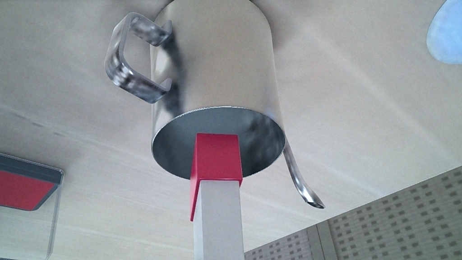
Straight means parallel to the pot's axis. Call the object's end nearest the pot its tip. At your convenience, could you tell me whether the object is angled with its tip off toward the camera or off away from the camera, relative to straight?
Away

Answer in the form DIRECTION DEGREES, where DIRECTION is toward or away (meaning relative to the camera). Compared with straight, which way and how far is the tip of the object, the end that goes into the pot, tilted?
away 2

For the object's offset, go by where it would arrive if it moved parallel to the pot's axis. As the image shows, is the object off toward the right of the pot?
No

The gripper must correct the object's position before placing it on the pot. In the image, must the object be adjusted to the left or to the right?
To the right

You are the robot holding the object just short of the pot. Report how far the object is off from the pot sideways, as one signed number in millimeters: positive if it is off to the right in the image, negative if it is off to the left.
-3.8 mm
